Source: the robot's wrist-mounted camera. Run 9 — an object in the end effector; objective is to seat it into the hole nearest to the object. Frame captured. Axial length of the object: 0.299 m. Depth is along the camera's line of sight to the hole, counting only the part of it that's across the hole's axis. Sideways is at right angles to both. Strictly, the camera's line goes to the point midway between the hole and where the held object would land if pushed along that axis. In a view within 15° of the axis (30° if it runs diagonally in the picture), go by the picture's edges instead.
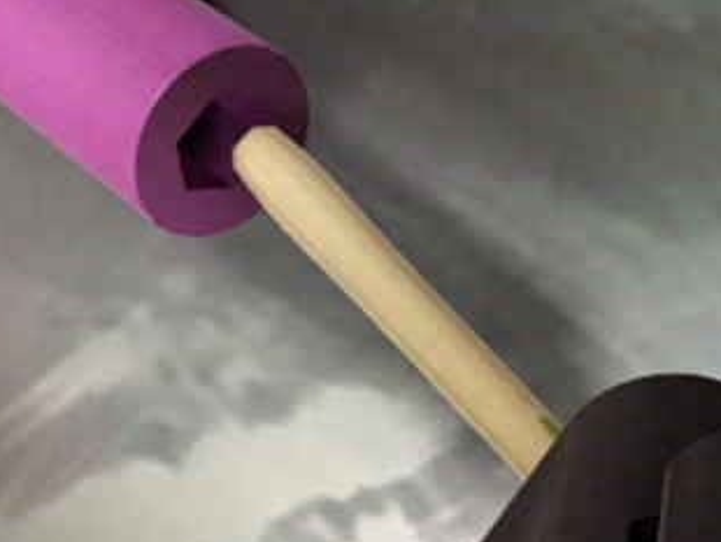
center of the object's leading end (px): (247, 139)

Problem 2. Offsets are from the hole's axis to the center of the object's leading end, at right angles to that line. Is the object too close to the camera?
No.
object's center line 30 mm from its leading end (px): (423, 326)
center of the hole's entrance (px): (224, 142)
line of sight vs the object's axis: 55°

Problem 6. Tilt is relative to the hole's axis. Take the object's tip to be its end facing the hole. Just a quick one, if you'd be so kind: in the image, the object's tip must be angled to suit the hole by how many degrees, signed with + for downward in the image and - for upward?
+9°

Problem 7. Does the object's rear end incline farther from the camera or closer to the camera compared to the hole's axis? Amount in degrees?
farther, 10°

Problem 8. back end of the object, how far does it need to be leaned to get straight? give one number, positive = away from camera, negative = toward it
-10°
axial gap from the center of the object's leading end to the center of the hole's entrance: 2 mm
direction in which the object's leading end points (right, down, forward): [-0.62, -0.61, 0.50]
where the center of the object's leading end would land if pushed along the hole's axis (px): (239, 133)
